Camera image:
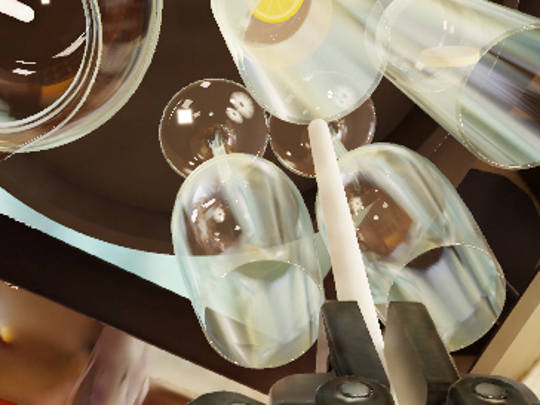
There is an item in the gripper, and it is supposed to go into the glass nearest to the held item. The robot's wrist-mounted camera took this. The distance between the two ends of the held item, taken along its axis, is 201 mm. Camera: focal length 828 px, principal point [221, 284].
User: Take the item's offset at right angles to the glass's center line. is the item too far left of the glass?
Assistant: no

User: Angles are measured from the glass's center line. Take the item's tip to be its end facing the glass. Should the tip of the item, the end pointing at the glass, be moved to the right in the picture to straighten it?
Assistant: No

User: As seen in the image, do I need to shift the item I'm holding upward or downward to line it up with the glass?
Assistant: upward

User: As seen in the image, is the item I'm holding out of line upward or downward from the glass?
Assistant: downward

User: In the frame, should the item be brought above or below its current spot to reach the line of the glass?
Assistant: Above
